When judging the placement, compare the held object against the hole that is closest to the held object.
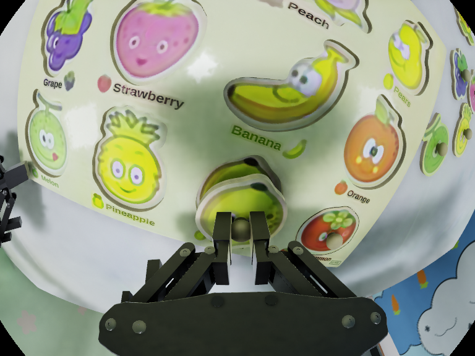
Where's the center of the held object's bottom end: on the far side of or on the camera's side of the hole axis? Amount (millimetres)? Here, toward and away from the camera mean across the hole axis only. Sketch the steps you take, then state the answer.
Leading end at (241, 215), hole at (240, 202)
Gap along the axis ≈ 8.1 mm
Pushed straight in, it lands at (240, 207)
Its miss has a component of 4.6 px away from the camera
Scale that way ≈ 1.42 px/mm
Offset = 4.6 / 1.42 = 3.2 mm
Answer: far side, 3.2 mm
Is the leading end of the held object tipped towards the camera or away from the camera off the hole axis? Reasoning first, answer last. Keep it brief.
Leading end at (241, 215)
10 mm back along its center line: (241, 230)
If it were straight, that would be at (242, 227)
The difference has a component of 2.3 px away from the camera
At about 1.46 px/mm, that's 2.3 / 1.46 = 1.6 mm
Its tail end leans asin(1.6 / 10) = 9° that way, so its leading end points towards the camera
Answer: towards
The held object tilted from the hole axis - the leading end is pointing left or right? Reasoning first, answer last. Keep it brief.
Leading end at (241, 215)
10 mm back along its center line: (241, 230)
If it were straight, that would be at (242, 227)
The difference has a component of 1.3 px left
At about 1.98 px/mm, that's 1.3 / 1.98 = 0.7 mm
Its tail end leans asin(0.7 / 10) = 4° that way, so its leading end points right
Answer: right
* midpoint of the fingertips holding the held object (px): (240, 223)
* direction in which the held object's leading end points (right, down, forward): [-0.01, -0.58, 0.81]
